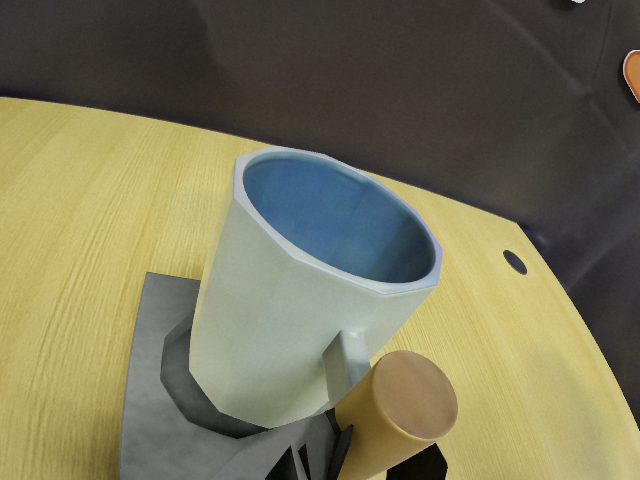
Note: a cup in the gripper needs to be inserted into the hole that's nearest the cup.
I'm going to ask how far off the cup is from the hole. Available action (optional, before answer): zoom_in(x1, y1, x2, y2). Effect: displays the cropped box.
zoom_in(80, 110, 450, 480)
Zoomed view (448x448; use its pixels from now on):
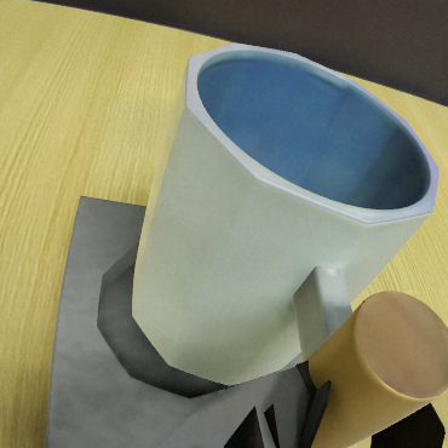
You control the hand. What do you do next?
Tilt the cup's top 4 deg toward the camera, pivoting on its lower end. Move the cup 12 mm left and 4 mm toward the camera. Then guide it straight in.
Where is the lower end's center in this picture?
[219, 301]
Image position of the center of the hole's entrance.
[186, 310]
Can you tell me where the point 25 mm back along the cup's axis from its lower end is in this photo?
[236, 270]
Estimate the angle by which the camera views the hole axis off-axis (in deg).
27
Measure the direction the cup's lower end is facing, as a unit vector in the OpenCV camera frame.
[-0.40, 0.75, 0.53]
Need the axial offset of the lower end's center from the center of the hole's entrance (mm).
14
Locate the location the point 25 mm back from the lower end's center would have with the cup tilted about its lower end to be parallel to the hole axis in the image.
[234, 274]
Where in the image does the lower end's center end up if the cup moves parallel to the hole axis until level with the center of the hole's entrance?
[212, 314]
